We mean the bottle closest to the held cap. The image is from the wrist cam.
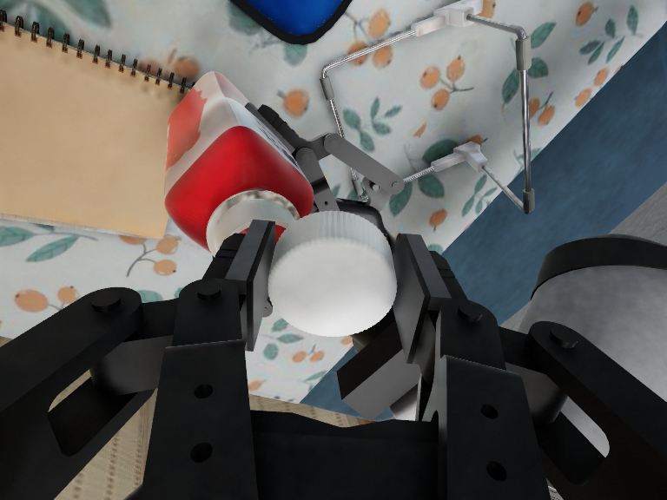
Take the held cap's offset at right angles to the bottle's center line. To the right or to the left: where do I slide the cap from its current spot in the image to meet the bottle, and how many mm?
To the left, 22 mm

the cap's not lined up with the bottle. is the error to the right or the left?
to the right

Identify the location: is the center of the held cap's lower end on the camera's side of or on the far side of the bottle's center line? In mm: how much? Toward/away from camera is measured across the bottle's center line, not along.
camera's side, 3 mm

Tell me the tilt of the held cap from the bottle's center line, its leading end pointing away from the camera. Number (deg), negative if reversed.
+8

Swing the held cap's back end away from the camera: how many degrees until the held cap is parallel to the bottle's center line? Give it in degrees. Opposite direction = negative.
+8

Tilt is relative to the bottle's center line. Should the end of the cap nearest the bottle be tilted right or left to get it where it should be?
left

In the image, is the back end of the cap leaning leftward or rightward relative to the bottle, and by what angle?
Leftward, 19°

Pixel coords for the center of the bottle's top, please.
(263, 256)

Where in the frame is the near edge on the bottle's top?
(246, 223)

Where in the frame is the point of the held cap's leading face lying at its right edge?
(390, 247)

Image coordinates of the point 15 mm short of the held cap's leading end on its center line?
(332, 290)

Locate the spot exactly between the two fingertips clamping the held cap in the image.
(334, 260)

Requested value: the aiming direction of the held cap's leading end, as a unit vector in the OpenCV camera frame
[0.01, -0.57, 0.82]

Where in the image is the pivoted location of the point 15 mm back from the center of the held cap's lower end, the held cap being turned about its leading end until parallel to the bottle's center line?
(348, 289)

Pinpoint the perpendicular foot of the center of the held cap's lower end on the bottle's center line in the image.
(277, 295)

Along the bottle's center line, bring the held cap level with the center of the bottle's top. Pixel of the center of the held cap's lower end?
(312, 226)

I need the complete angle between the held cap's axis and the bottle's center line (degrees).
21°

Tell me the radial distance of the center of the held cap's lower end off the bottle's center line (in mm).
22 mm
